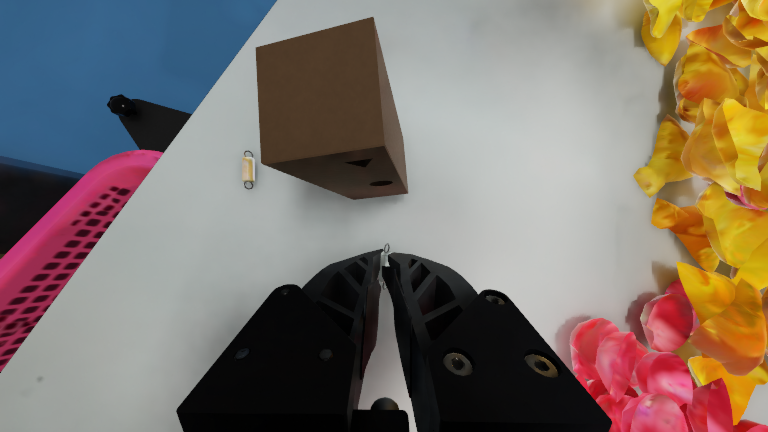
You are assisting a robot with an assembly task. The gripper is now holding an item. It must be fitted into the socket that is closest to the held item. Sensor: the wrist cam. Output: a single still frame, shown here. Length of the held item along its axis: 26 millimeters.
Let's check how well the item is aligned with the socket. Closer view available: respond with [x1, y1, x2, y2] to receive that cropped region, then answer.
[300, 150, 470, 320]
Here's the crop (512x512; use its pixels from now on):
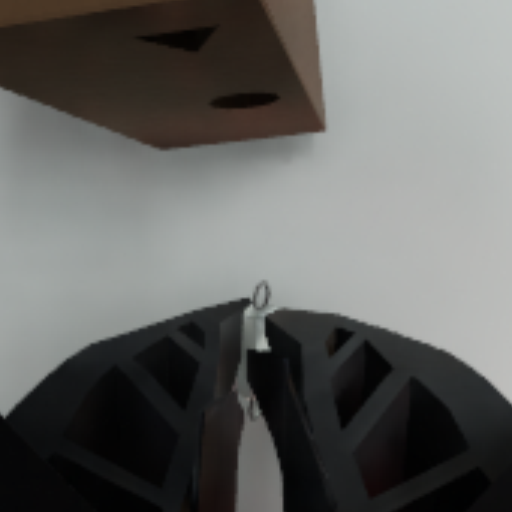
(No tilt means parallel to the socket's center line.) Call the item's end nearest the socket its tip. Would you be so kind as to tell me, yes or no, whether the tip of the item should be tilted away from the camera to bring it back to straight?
Yes
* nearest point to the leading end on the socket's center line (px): (260,282)
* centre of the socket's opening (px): (244,101)
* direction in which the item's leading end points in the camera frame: [0.04, -0.99, -0.16]
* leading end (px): (262,279)
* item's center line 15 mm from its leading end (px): (258,361)
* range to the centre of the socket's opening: 11.3 cm
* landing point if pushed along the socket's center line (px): (247,109)
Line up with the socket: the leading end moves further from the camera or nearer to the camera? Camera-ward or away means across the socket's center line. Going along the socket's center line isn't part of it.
nearer
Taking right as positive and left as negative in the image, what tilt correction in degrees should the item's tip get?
-7°
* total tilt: 15°
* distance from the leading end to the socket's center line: 0.74 cm
